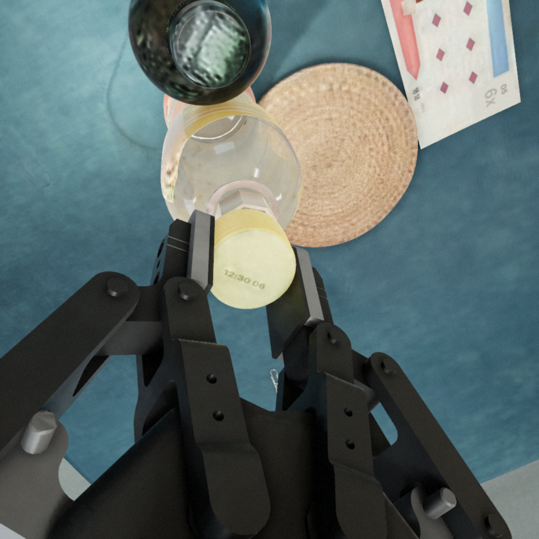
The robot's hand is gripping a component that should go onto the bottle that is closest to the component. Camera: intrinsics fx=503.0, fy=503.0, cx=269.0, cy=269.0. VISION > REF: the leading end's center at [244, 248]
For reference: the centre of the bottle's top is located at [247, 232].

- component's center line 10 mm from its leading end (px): [248, 261]
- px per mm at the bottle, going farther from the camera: 2.2
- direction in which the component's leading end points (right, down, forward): [-0.19, -0.47, 0.86]
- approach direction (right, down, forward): [-0.18, -0.51, 0.84]
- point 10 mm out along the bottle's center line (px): [251, 244]
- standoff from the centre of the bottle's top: 0.022 m
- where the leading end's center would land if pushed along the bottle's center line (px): [236, 221]
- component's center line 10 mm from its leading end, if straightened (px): [248, 262]
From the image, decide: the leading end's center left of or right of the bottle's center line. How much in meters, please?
0.003 m left
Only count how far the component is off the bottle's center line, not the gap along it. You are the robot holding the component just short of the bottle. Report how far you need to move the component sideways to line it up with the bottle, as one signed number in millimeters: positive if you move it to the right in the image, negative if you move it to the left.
+3 mm
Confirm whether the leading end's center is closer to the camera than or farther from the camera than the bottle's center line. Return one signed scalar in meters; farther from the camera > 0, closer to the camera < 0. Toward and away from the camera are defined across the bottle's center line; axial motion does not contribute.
-0.006
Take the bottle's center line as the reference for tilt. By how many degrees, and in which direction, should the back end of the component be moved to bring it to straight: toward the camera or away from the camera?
2°, away from the camera
